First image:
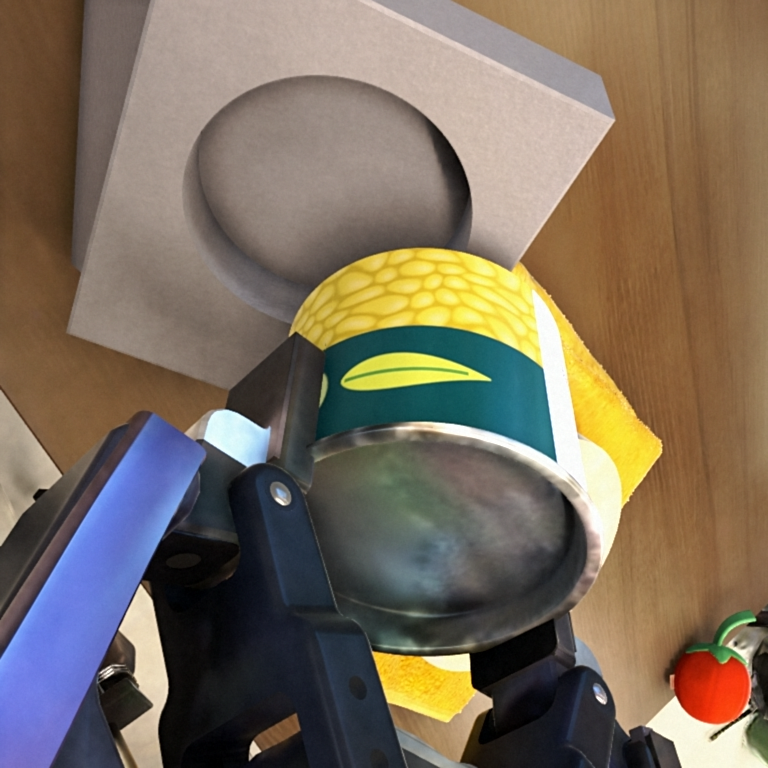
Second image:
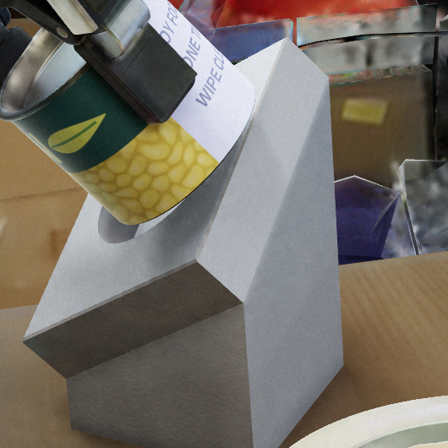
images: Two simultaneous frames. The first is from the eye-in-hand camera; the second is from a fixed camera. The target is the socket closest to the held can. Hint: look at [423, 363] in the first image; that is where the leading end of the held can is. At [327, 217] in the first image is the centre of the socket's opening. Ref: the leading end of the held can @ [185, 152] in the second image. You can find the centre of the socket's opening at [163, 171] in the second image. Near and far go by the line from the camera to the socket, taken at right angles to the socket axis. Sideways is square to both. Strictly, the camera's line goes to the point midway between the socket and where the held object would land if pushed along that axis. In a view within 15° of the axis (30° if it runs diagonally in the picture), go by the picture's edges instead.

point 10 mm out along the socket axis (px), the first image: [322, 242]
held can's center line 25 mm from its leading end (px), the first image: [421, 439]
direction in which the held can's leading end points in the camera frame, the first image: [0.05, -0.66, 0.75]
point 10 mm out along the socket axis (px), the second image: [143, 153]
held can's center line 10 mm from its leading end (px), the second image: [164, 132]
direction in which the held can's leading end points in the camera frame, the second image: [0.69, 0.63, 0.37]
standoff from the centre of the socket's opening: 13.0 mm
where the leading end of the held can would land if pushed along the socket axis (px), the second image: [212, 177]
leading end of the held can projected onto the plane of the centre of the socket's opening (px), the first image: [424, 328]

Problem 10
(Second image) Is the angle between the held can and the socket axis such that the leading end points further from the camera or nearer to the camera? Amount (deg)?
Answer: nearer, 1.0 degrees

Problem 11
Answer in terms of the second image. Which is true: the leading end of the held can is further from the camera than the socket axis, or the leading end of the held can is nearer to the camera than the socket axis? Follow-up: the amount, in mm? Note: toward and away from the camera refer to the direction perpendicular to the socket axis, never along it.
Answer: nearer, 36.3 mm

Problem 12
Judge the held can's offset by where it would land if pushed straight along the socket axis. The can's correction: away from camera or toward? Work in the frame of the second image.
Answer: Away from the camera.
